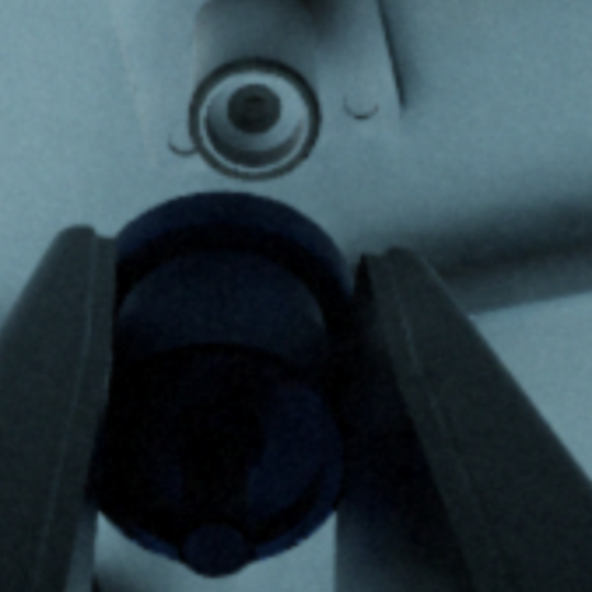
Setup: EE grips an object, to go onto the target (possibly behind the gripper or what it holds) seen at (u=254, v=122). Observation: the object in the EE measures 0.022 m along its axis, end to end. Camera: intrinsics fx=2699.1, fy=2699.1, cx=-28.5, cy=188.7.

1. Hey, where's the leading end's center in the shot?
(221, 301)
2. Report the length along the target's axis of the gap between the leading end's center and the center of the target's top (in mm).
26.1 mm
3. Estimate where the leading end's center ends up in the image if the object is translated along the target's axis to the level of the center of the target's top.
(224, 121)
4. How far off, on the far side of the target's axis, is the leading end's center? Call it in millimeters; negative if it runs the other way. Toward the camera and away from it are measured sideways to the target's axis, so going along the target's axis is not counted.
-0.1
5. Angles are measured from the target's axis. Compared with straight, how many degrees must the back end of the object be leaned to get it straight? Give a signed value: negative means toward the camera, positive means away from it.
-6°
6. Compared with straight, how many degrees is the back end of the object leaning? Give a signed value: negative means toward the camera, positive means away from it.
+6°
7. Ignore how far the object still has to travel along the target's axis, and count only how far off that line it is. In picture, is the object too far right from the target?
No
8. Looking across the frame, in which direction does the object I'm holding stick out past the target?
To the left.
